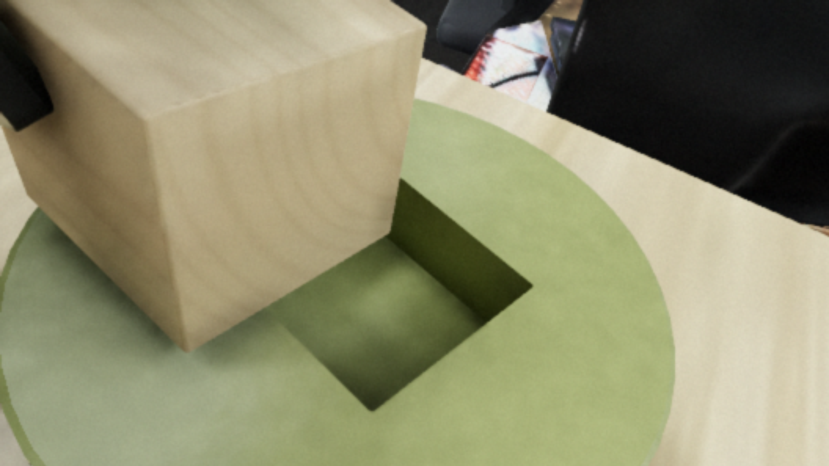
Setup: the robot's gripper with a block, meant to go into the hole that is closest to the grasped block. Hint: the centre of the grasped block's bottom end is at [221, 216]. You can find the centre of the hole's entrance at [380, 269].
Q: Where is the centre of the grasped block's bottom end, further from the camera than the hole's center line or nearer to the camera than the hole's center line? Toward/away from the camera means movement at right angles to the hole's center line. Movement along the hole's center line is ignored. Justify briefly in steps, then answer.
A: Lower end at [221, 216], hole at [380, 269]
Gap along the axis ≈ 5.5 mm
Pushed straight in, it lands at [223, 234]
Its miss has a component of 28.9 px further from the camera
Scale that way ≈ 3.29 px/mm
Offset = 28.9 / 3.29 = 8.8 mm
=> further
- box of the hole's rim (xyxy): [207, 166, 534, 413]
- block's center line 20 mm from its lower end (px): [214, 140]
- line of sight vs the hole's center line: 42°
